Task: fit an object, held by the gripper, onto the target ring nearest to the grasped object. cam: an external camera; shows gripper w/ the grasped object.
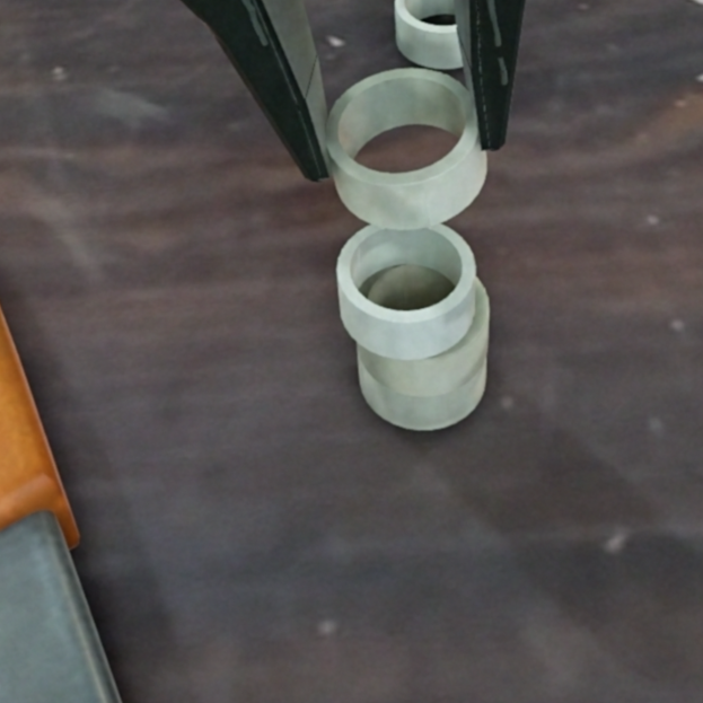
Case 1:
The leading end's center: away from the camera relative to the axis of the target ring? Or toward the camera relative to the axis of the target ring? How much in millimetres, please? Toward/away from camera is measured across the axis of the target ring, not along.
toward, 1.6 mm
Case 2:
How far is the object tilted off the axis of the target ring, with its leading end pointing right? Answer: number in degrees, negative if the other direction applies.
6
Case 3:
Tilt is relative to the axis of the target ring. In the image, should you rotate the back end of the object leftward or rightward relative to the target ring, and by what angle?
Rightward, 6°
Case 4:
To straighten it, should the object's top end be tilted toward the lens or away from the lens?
Away from the lens, 5 degrees.
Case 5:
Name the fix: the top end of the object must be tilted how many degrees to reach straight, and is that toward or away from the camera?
5 degrees away from the camera
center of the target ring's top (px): [405, 266]
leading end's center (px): [410, 170]
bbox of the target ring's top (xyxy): [336, 215, 475, 322]
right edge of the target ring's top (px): [476, 265]
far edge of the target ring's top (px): [404, 215]
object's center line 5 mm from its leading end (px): [405, 146]
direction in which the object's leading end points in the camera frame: [0.19, 0.66, 0.73]
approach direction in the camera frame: [0.08, 0.72, 0.69]
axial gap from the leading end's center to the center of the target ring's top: 22.7 mm
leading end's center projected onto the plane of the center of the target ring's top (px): [413, 274]
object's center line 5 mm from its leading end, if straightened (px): [409, 144]
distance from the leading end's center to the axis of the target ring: 2.0 mm
